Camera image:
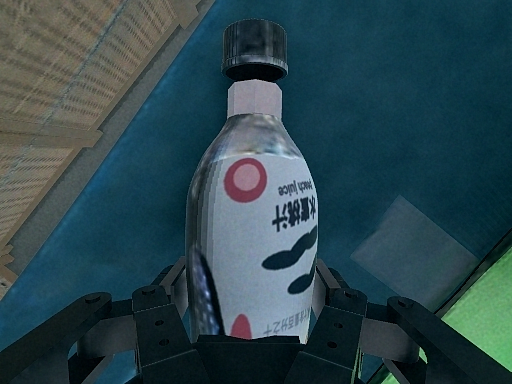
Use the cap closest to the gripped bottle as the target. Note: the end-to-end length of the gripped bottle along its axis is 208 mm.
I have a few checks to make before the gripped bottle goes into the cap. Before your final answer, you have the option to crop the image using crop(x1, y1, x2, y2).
crop(70, 20, 380, 330)
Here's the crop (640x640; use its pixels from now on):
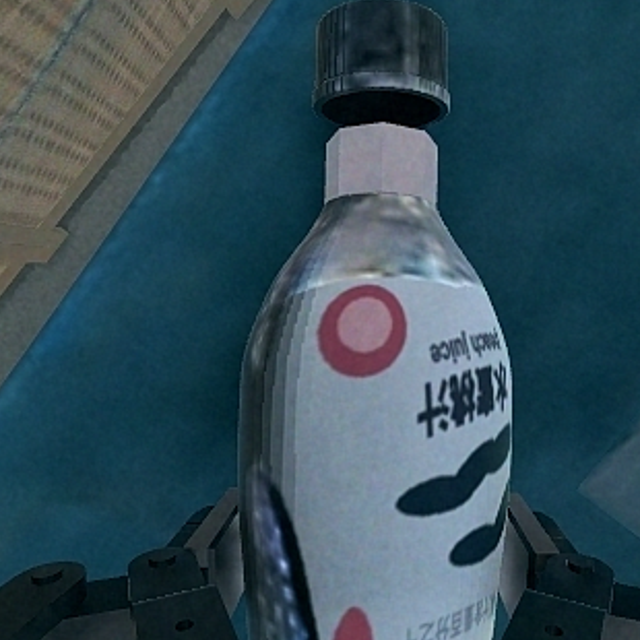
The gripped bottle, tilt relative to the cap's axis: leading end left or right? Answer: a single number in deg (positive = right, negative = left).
+1
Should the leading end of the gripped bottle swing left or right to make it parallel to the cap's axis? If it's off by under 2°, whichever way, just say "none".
none
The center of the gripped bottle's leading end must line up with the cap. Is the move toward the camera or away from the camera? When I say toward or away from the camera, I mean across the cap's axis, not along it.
toward
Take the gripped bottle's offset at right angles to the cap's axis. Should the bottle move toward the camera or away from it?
toward
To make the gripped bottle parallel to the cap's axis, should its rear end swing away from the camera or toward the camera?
away
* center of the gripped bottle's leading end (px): (382, 145)
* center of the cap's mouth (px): (381, 112)
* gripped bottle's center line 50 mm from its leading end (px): (377, 343)
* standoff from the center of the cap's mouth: 7 mm
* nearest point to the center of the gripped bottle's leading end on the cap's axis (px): (380, 142)
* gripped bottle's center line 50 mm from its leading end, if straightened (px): (380, 342)
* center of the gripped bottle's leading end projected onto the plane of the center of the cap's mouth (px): (382, 116)
